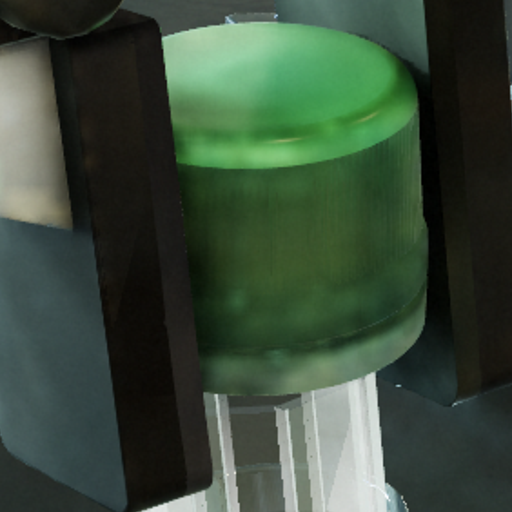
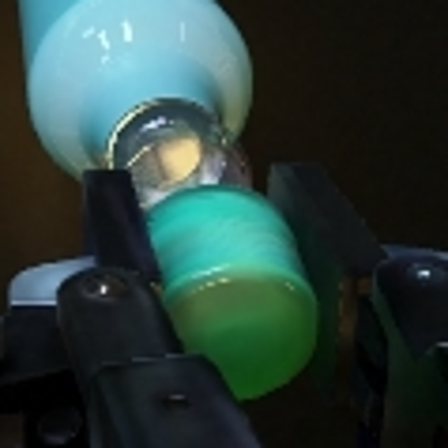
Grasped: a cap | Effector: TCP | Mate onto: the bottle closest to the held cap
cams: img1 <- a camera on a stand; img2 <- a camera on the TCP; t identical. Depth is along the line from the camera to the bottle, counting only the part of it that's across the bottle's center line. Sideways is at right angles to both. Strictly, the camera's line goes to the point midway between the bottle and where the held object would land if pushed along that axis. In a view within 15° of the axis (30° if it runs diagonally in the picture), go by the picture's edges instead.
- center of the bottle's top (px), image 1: (246, 367)
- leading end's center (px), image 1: (260, 320)
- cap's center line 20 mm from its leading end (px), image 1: (254, 83)
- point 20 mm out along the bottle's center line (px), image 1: (220, 125)
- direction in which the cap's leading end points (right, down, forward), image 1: [0.04, 0.88, 0.47]
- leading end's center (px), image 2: (206, 253)
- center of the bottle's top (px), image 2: (196, 232)
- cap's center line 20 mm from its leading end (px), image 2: (233, 337)
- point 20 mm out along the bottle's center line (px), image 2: (222, 296)
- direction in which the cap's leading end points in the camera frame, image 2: [-0.02, -0.51, 0.86]
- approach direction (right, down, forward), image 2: [-0.01, -0.39, 0.92]
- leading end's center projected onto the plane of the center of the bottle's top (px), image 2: (201, 241)
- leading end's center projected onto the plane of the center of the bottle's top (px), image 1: (266, 369)

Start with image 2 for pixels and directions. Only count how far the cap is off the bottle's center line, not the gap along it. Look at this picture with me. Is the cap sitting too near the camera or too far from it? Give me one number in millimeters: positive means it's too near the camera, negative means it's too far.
-1.8 mm

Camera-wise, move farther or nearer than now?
Nearer

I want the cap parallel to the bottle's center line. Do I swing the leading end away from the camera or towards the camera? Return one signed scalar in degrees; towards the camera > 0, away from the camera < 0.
-7
